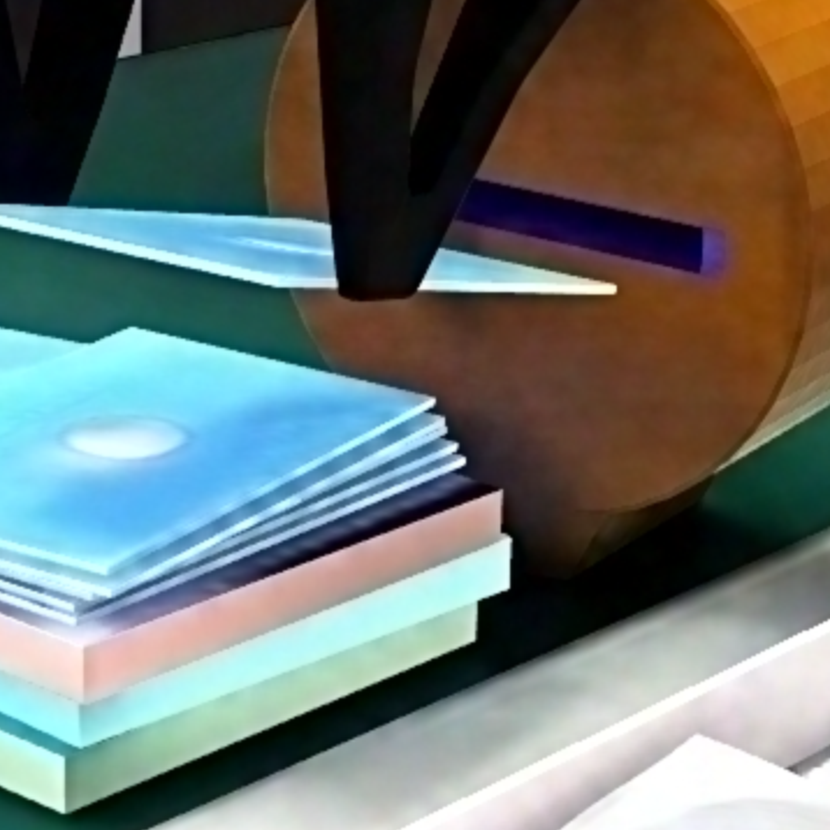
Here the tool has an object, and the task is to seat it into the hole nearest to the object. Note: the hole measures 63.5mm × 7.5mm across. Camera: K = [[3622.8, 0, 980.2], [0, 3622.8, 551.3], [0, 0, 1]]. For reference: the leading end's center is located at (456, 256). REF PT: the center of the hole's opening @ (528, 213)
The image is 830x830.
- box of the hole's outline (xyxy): [359, 154, 703, 274]
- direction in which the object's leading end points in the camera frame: [0.42, -0.05, 0.91]
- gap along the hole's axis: 27 mm
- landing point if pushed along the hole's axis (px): (548, 216)
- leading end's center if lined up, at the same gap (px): (435, 252)

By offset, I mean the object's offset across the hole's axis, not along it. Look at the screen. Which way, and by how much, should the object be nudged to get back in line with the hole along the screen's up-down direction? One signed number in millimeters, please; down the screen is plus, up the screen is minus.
-2 mm

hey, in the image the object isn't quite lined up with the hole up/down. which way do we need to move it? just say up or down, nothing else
up

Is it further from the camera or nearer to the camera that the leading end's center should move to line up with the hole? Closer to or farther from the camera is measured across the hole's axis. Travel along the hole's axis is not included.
further

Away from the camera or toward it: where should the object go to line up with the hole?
Away from it

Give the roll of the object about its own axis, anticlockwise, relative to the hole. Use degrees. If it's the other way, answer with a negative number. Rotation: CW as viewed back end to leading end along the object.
1.2

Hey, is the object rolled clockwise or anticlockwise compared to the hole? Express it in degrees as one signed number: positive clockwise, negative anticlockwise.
-1.2

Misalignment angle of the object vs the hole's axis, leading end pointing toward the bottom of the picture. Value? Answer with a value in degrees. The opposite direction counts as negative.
13.6

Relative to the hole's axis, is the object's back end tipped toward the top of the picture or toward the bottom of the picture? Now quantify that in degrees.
up, 13.6°

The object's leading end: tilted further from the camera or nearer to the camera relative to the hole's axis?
further

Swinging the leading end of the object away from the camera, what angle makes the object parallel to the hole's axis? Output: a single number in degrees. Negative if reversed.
-5.6
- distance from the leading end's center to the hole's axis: 4 mm
